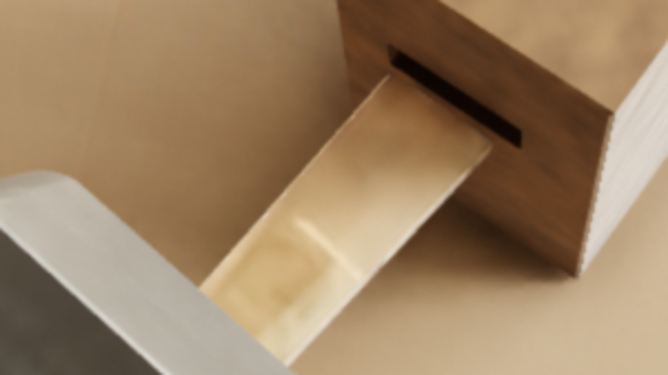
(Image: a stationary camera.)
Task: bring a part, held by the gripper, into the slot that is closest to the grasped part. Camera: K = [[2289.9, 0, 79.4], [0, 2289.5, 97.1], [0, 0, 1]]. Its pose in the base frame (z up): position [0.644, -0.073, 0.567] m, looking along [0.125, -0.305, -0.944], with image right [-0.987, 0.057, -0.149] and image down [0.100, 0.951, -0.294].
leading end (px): (446, 107)
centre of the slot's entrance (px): (454, 96)
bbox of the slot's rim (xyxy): [386, 42, 522, 150]
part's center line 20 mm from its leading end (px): (347, 218)
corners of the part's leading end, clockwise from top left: (400, 65), (494, 141), (493, 149), (399, 73)
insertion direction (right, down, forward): [0.60, -0.78, 0.15]
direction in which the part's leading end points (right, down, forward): [0.67, -0.73, 0.11]
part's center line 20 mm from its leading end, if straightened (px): (358, 226)
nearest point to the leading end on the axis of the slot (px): (444, 109)
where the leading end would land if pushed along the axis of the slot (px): (456, 93)
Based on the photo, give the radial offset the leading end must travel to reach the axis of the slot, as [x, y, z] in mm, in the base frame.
[0.3, -0.3, -1.8]
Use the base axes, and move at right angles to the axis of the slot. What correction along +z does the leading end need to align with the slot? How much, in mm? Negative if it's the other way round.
-1.8
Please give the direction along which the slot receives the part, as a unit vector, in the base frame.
[-0.66, -0.75, 0.00]
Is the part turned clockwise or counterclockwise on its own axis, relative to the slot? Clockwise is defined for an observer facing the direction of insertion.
clockwise
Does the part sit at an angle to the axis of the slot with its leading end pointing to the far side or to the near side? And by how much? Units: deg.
1° to the near side
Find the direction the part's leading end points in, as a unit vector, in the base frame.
[-0.72, -0.69, 0.01]
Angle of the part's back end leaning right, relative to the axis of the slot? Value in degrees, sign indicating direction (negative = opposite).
-5
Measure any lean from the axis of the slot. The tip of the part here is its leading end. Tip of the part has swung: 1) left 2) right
2
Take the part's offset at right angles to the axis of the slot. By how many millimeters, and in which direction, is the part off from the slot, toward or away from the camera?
1.9 mm toward the camera
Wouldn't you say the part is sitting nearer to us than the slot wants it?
Yes
